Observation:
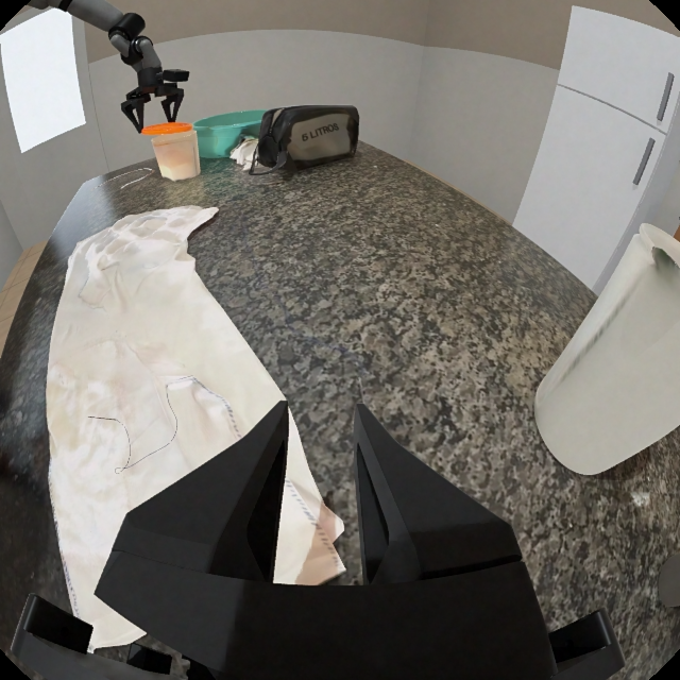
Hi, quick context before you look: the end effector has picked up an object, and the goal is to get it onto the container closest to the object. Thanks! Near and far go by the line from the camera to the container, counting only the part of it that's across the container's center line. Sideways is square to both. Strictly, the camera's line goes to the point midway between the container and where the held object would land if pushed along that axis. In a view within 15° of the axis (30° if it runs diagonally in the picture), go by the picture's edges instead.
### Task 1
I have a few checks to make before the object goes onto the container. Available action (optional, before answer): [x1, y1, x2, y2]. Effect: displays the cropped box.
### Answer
[110, 80, 220, 190]
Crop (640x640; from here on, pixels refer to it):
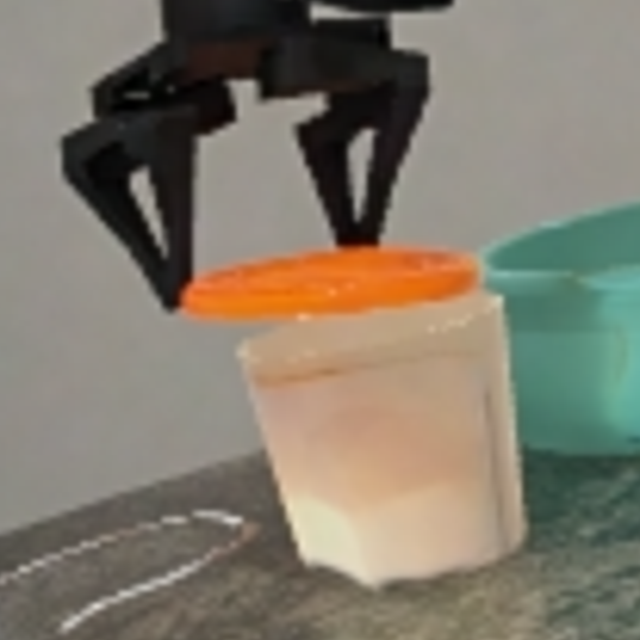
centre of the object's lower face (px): [329, 294]
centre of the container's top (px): [368, 322]
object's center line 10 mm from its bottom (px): [329, 268]
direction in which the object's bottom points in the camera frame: [-0.18, 0.70, 0.69]

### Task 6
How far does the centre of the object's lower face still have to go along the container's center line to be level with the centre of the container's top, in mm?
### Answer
Hard to tell from this far: probably 0 to 48 mm. A closer look would help.
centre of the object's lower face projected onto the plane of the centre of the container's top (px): [335, 332]

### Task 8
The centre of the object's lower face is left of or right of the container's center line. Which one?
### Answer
left

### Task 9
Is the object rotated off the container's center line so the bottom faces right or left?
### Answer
left
